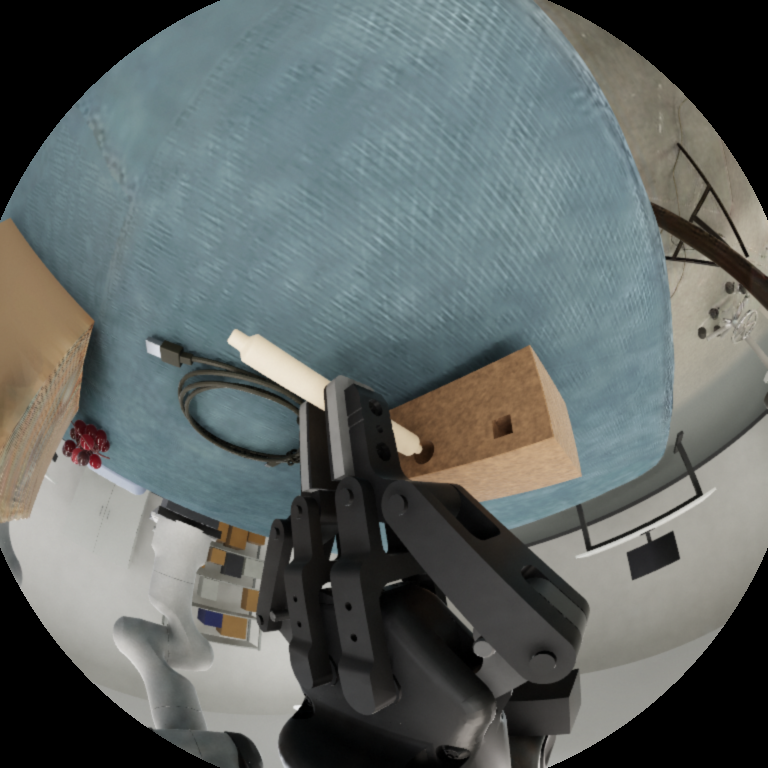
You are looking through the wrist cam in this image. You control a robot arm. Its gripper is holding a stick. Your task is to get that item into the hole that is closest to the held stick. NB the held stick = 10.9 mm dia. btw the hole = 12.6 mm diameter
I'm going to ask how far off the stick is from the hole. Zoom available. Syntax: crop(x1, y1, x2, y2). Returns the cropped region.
crop(380, 400, 480, 500)
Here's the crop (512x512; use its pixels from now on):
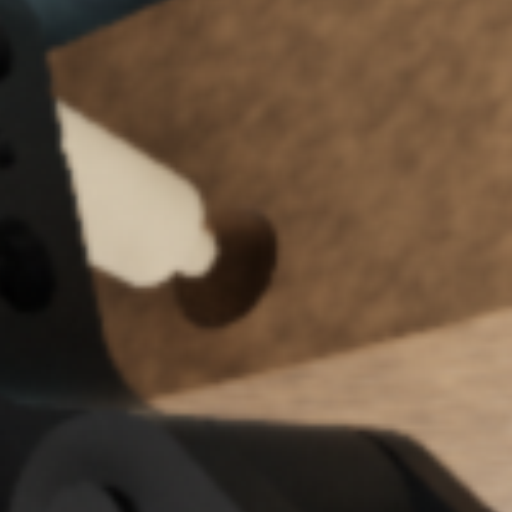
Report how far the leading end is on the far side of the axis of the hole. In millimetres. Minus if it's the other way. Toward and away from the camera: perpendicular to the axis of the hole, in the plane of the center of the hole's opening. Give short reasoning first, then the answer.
Leading end at (201, 256), hole at (225, 267)
Gap along the axis ≈ 1.8 mm
Pushed straight in, it lands at (213, 263)
Its miss has a component of 11.9 px to the far side
Scale that way ≈ 7.21 px/mm
Offset = 11.9 / 7.21 = 1.7 mm
=> 1.7
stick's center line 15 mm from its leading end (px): (97, 197)
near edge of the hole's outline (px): (267, 289)
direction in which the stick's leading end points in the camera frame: [0.70, 0.50, 0.51]
